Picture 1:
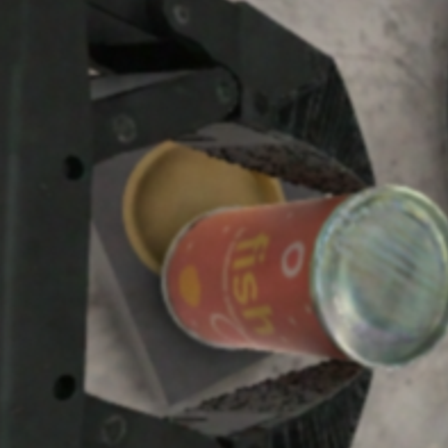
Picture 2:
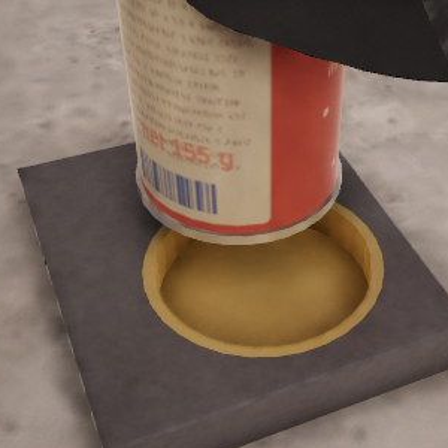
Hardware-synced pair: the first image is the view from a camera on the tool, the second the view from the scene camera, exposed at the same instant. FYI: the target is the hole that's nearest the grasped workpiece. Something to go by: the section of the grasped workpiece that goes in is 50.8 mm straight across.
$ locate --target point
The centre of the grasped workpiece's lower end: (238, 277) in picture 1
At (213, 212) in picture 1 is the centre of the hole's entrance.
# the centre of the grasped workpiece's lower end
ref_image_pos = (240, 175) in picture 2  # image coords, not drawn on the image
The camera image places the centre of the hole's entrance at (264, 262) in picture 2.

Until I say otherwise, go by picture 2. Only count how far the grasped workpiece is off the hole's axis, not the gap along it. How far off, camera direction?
23.5 mm too far from the camera.
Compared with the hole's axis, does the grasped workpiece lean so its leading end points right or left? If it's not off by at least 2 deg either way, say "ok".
ok
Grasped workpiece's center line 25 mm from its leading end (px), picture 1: (276, 277)
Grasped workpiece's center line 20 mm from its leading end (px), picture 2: (238, 109)
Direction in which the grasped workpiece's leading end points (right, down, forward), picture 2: [-0.06, 0.72, 0.69]
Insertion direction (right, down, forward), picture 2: [-0.05, 0.73, 0.69]
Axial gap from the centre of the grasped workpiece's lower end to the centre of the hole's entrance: 7.8 mm
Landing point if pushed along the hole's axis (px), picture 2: (241, 198)
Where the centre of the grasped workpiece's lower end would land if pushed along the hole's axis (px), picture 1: (227, 277)
